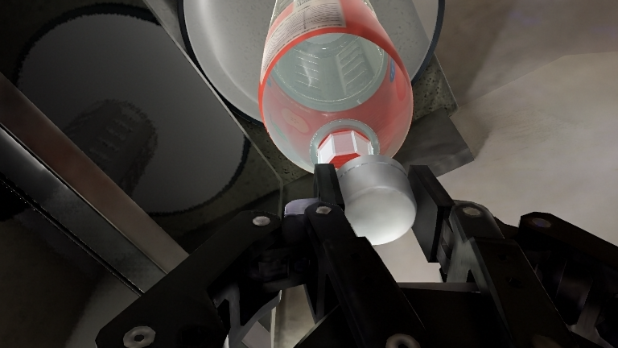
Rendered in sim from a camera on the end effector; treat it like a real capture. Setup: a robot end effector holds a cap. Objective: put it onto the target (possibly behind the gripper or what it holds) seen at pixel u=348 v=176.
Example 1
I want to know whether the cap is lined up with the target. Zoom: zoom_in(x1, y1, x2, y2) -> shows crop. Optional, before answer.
zoom_in(280, 100, 440, 260)
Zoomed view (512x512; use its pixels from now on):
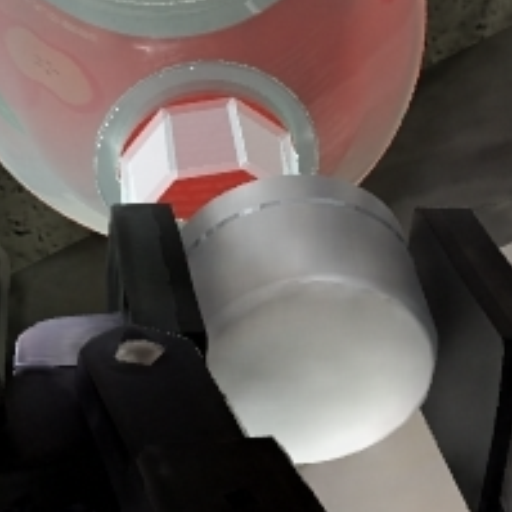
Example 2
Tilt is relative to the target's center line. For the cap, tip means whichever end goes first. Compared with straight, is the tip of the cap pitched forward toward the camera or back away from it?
The tip is pitched forward toward the camera.
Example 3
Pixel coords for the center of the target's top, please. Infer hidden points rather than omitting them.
(218, 243)
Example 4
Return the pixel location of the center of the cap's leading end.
(284, 271)
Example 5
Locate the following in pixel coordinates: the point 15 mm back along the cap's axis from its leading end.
(304, 351)
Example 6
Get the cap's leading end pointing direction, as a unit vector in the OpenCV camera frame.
[-0.04, -0.62, 0.78]
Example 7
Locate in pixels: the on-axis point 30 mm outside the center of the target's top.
(240, 390)
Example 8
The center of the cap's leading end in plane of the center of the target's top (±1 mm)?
no
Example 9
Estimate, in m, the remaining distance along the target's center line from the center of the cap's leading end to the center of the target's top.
0.0070 m
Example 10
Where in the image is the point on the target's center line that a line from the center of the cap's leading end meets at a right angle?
(222, 273)
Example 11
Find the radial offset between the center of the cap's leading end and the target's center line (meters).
0.0079
